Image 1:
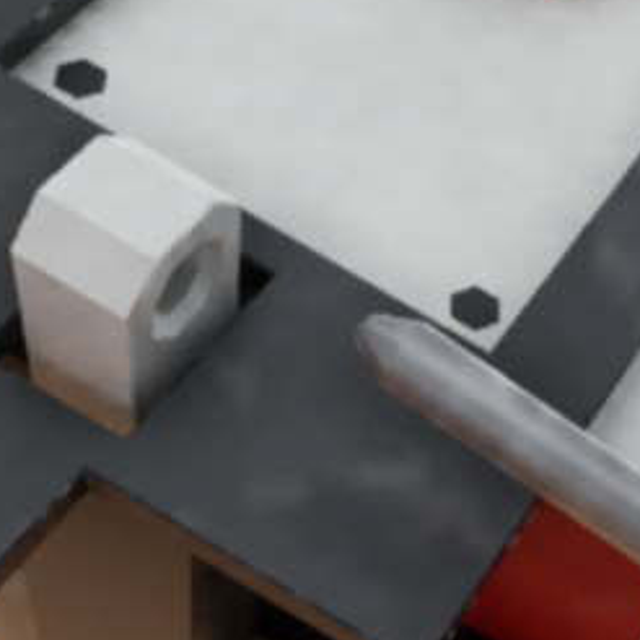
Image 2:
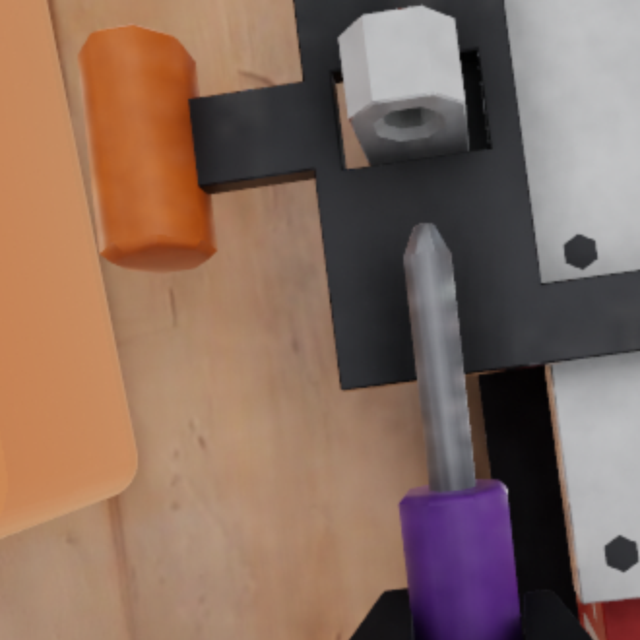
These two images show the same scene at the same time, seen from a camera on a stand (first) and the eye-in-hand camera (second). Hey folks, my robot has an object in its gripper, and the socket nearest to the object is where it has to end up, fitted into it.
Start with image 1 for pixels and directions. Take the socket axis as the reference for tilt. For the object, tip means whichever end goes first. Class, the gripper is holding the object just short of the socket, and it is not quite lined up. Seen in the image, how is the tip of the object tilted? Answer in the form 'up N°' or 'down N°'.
up 3.8°
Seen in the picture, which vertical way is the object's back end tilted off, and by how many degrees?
Down, 3.8°
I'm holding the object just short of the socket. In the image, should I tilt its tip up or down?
Down
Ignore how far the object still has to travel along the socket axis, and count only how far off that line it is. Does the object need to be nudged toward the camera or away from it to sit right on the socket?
Away from it
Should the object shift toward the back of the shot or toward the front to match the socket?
Toward the back
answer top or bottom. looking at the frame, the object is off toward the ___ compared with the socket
top
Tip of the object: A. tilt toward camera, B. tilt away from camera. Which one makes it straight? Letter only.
B
